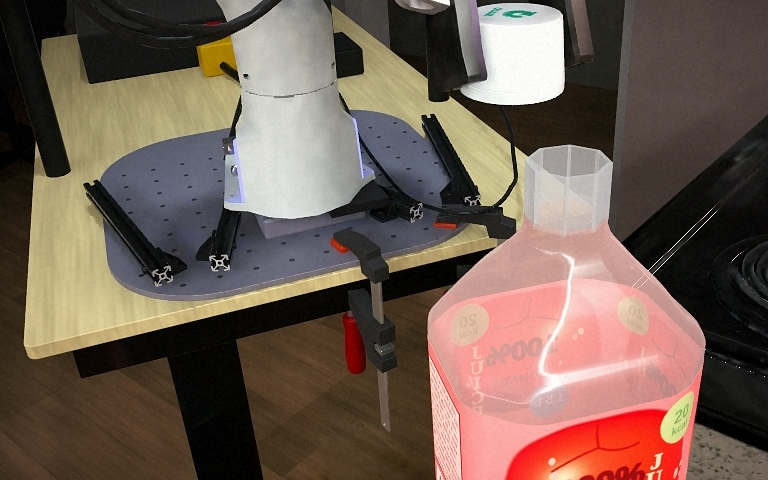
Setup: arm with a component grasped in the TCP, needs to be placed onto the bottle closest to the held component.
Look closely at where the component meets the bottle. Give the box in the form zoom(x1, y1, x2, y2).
zoom(410, 0, 700, 290)
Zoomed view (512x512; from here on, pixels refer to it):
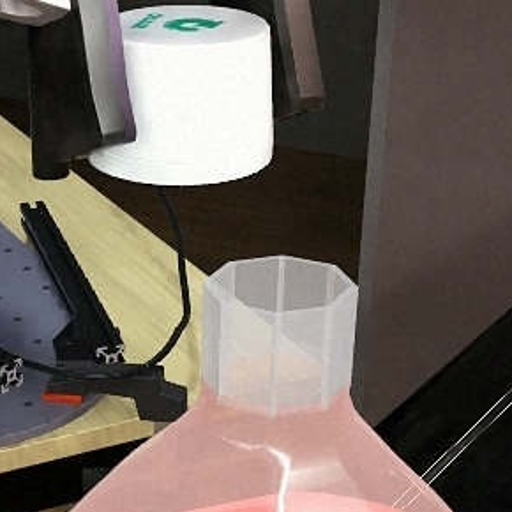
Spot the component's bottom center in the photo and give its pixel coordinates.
[178, 155]
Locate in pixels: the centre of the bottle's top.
[279, 284]
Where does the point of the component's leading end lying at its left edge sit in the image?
[87, 153]
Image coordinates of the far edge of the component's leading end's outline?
[182, 126]
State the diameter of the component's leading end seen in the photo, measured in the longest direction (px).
184 px
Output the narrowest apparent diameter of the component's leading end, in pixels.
59 px
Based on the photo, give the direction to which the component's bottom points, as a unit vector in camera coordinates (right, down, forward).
[0.04, 0.87, 0.49]
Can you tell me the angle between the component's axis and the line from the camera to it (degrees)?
71°
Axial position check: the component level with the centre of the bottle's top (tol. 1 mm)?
no
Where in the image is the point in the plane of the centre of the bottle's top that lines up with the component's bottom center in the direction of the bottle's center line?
[177, 270]
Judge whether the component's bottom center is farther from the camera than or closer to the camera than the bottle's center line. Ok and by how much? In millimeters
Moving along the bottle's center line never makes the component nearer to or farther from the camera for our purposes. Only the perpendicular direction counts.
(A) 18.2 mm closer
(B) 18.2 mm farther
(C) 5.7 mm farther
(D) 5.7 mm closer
C
